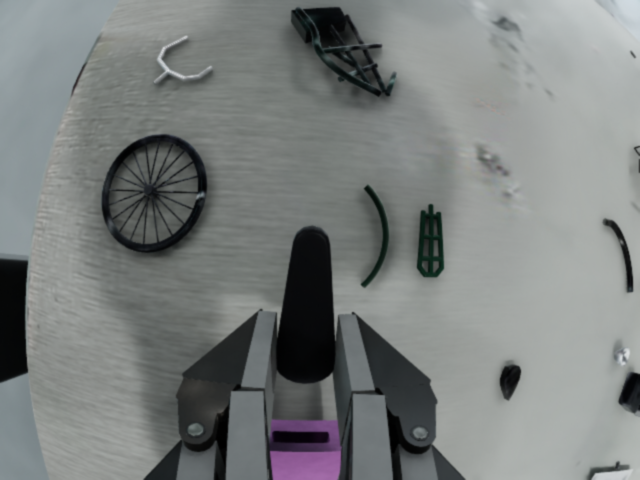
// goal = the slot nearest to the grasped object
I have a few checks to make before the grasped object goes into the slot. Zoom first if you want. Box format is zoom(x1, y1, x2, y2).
zoom(170, 90, 560, 480)
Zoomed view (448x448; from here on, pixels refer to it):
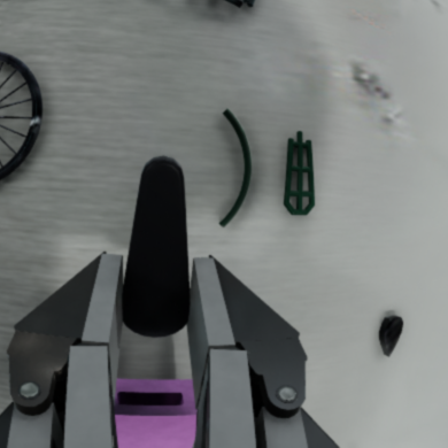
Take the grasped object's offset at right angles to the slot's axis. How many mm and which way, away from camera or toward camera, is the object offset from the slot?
8 mm away from the camera.
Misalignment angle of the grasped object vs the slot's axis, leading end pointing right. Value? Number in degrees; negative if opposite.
+1.4
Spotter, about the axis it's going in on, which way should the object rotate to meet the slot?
Counterclockwise
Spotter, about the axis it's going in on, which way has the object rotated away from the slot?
Clockwise
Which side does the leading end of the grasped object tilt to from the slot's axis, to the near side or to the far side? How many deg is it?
Far side, 4.1 degrees
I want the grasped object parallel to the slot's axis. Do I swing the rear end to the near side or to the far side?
Far side
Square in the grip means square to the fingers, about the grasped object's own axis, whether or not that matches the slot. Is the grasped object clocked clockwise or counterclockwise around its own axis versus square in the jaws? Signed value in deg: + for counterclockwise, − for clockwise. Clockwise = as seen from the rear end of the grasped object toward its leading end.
-0.6
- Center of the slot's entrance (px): (150, 398)
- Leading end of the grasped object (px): (154, 334)
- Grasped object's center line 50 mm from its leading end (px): (159, 209)
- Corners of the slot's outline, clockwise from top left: (117, 391), (182, 392), (183, 405), (116, 404)
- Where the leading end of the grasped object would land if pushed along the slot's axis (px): (150, 383)
